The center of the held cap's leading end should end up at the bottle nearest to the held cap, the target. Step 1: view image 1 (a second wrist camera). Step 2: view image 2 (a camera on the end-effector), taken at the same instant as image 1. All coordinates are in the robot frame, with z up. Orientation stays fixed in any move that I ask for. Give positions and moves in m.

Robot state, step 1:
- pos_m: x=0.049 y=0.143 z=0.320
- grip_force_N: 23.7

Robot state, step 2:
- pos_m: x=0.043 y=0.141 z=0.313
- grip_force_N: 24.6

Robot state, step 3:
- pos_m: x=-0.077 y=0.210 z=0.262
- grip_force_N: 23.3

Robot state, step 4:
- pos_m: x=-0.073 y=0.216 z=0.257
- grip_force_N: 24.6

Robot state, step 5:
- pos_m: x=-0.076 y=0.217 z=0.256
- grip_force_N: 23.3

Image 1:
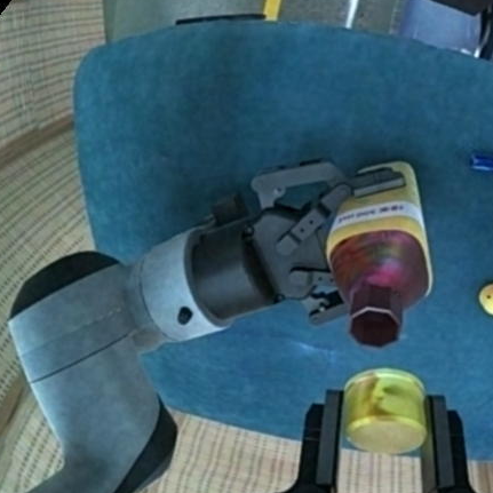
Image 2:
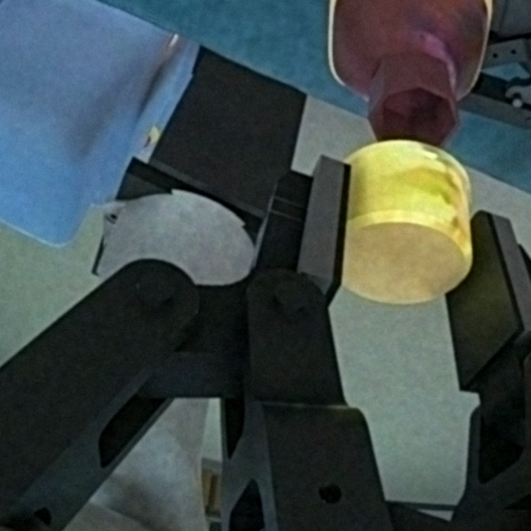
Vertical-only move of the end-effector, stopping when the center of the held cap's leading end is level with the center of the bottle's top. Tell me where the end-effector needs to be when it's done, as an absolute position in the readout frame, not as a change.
x=-0.076 y=0.217 z=0.221

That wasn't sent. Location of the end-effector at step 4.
x=-0.073 y=0.216 z=0.257

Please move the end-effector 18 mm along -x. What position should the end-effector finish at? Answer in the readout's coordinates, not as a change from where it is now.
x=-0.094 y=0.217 z=0.256
